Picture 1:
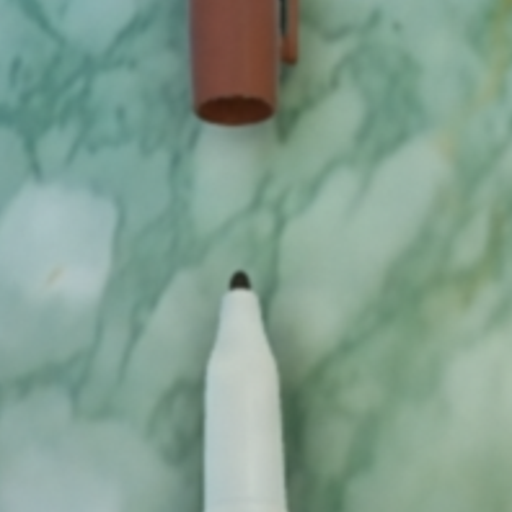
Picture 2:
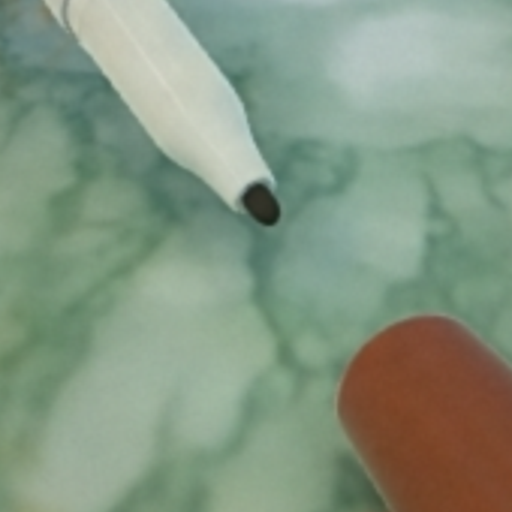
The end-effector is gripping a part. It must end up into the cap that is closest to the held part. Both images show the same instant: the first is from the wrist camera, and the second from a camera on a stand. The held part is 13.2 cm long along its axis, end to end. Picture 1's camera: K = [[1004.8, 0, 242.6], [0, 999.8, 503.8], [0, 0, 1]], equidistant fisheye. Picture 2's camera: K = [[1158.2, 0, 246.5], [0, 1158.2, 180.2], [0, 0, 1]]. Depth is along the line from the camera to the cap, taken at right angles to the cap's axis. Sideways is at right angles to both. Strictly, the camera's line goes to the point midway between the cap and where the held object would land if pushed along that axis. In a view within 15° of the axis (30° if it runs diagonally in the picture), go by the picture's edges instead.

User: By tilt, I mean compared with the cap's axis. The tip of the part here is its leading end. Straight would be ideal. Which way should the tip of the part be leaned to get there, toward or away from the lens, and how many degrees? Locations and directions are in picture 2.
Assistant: Toward the lens, 15°
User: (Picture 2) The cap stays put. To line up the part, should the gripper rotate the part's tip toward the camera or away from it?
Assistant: Rotate the tip 15° toward the camera.
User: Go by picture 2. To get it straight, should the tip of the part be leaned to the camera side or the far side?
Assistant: Lean it 15° to the camera side.
